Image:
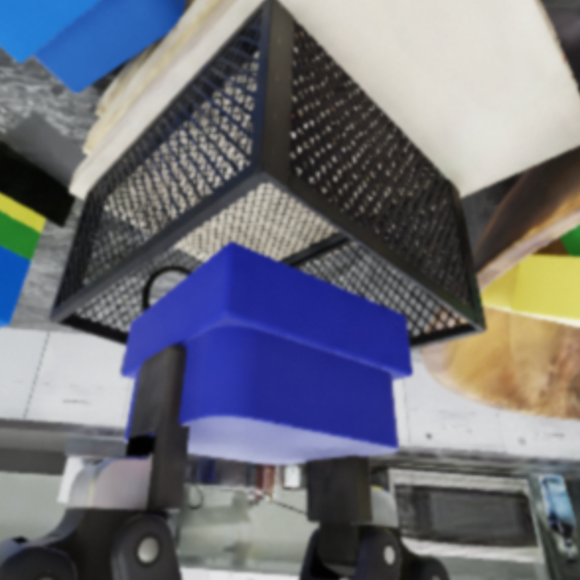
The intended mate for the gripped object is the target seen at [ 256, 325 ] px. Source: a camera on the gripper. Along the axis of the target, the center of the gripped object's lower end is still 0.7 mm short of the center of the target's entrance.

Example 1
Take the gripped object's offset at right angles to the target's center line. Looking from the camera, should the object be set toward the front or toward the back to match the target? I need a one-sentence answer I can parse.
It should be set toward the back.
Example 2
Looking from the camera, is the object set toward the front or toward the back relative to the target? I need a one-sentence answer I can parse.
It is set toward the front.
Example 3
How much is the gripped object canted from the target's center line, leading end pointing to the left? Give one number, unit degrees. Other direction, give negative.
1
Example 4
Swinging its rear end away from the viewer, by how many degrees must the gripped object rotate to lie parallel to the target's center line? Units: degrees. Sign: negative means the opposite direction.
0
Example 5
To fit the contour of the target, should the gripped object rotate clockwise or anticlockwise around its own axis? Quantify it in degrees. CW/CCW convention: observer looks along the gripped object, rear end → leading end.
Clockwise, 8 deg
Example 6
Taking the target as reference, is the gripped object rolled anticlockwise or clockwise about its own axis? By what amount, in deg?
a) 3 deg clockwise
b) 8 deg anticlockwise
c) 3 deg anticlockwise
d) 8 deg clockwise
b
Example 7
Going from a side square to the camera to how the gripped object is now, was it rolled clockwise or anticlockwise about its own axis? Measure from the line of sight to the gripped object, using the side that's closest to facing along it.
Clockwise
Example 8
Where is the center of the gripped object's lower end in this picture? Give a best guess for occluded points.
(260, 319)
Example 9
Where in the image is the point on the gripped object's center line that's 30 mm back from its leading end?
(256, 414)
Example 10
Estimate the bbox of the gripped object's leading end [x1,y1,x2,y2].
[129, 240, 408, 365]
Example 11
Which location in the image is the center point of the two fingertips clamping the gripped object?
(260, 367)
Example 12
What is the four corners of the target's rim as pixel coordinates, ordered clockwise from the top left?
(58, 321), (266, 180), (479, 329), (251, 384)
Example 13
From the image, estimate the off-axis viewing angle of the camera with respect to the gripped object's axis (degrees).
66 deg
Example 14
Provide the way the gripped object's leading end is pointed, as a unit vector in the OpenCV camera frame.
[0.05, -0.88, 0.46]
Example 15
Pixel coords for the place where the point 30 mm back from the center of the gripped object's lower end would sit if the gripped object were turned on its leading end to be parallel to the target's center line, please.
(254, 414)
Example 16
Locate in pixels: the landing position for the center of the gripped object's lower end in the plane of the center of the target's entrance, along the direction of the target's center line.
(260, 317)
